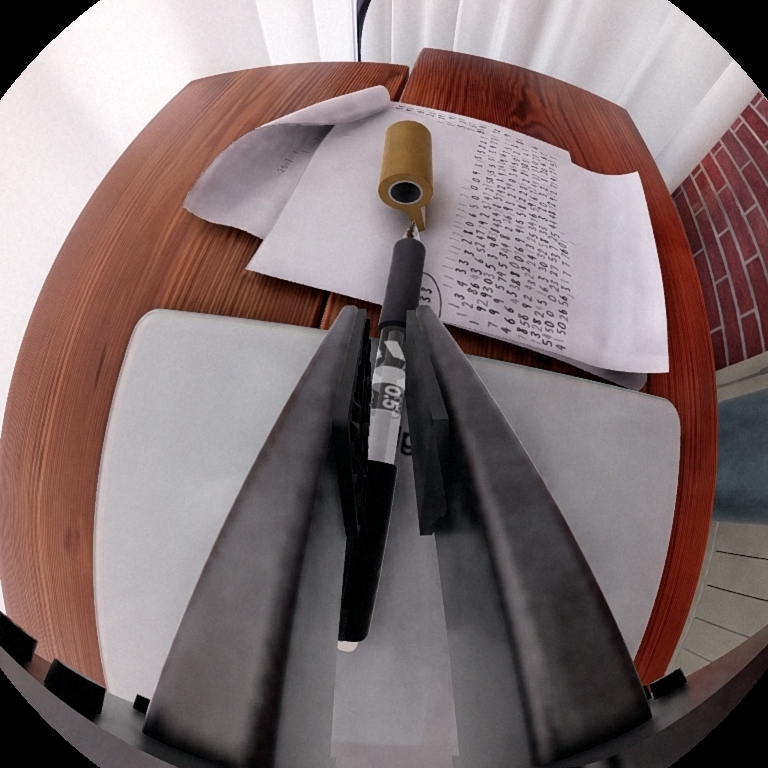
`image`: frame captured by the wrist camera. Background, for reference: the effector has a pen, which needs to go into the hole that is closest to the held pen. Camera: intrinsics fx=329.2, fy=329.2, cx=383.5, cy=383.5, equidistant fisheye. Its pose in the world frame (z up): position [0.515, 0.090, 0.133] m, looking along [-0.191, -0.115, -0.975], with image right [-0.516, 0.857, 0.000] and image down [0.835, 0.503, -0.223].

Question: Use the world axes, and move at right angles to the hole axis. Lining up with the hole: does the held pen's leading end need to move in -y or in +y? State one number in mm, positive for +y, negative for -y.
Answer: -3.5

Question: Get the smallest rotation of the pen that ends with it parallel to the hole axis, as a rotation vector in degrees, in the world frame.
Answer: [-4, 7, 5]

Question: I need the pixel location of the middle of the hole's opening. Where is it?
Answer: [405, 192]

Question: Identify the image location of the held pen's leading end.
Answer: [414, 220]

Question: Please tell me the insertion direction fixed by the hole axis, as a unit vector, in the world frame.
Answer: [-0.89, -0.46, 0.00]

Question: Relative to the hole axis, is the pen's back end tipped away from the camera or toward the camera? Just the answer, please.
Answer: Toward

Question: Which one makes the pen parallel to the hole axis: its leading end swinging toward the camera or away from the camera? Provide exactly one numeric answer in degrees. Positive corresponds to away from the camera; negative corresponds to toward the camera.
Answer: -8

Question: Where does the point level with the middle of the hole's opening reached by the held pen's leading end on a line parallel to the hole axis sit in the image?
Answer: [414, 193]

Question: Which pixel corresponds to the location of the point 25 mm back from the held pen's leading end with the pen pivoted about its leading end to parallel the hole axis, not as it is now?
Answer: [412, 271]

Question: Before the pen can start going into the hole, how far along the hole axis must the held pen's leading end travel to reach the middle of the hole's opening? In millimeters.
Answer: 16.1 mm

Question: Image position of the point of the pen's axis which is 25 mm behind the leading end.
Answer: [407, 265]

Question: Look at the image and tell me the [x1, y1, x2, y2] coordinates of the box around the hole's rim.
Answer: [390, 182, 420, 202]

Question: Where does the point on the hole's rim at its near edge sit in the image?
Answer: [405, 182]

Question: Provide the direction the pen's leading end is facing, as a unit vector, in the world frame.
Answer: [-0.92, -0.37, -0.14]
